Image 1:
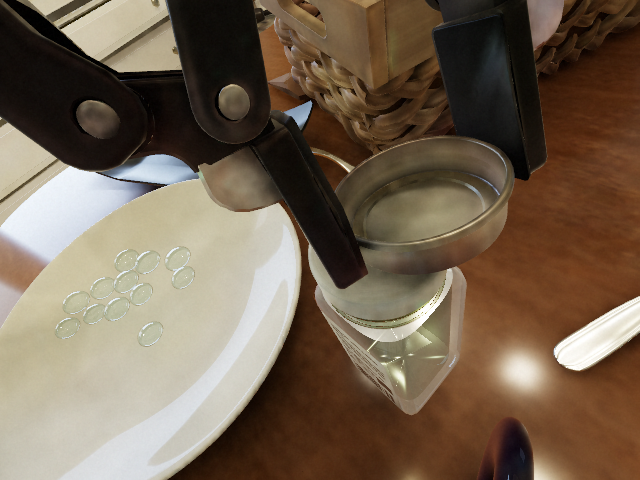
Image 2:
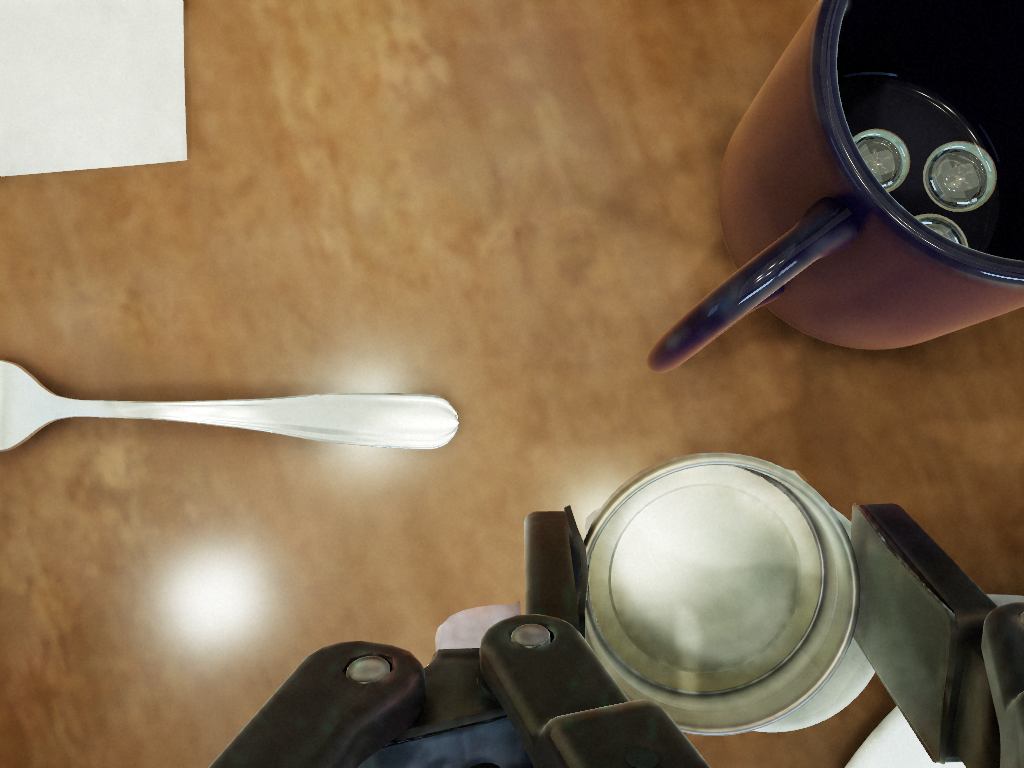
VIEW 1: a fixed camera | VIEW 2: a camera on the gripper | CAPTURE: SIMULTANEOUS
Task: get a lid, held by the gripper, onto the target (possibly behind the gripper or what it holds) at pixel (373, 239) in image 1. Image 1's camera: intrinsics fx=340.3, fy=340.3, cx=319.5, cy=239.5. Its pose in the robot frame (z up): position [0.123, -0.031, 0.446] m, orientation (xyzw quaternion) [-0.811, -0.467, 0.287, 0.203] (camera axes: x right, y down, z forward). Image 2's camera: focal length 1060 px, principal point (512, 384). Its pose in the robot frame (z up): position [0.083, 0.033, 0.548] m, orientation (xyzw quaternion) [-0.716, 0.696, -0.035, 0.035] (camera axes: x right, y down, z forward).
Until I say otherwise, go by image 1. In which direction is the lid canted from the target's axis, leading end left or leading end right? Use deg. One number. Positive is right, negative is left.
5
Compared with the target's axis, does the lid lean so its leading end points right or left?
right
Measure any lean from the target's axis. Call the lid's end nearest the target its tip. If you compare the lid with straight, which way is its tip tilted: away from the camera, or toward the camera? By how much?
Toward the camera, 10 degrees
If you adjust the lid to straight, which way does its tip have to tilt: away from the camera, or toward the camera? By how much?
Away from the camera, 10 degrees
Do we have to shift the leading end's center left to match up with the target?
yes
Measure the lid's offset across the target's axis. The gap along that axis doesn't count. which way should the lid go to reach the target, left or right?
left
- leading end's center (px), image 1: (420, 217)
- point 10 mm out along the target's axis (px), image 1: (367, 216)
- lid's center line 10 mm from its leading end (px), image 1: (413, 187)
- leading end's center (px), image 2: (703, 576)
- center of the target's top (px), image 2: (771, 609)
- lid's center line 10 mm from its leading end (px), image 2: (715, 594)
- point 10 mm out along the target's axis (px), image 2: (787, 617)
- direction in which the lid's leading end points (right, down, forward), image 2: [-0.01, -0.10, 0.99]
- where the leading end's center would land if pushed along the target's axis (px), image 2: (696, 573)
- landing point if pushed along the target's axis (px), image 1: (422, 230)
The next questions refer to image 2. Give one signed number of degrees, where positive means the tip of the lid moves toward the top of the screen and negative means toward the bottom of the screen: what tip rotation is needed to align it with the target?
-11
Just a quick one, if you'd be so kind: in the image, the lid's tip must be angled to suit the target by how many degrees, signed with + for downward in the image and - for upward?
+11°
